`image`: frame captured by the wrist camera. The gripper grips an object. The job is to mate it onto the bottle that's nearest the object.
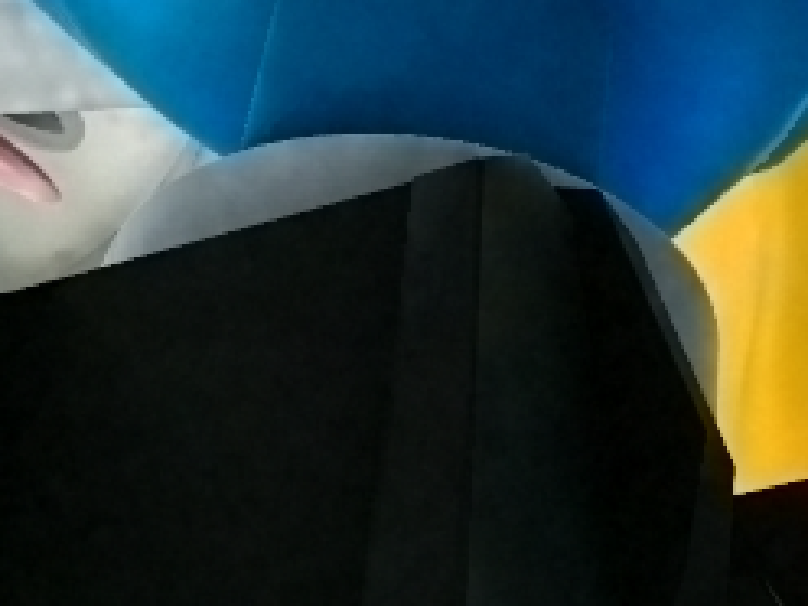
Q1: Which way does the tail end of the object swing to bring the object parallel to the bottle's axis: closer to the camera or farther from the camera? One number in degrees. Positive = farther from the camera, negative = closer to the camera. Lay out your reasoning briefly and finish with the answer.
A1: Leading end at x=409, y=315
10 mm back along its center line: x=382, y=537
If it were straight, that would be at x=381, y=506
The difference has a component of 34.9 px farther from the camera
At about 17.9 px/mm, that's 34.9 / 17.9 = 1.9 mm
Its tail end leans asin(1.9 / 10) = 11° that way, so its leading end points closer to the camera
So: -11
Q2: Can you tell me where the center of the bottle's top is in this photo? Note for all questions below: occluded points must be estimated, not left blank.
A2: x=412, y=224
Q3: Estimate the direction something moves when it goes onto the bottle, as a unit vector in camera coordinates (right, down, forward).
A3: [0.07, -0.57, 0.82]
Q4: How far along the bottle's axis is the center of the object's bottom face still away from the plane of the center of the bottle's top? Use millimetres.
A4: 5.2 mm
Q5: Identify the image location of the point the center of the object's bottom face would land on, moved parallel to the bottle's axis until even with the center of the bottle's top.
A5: x=422, y=226
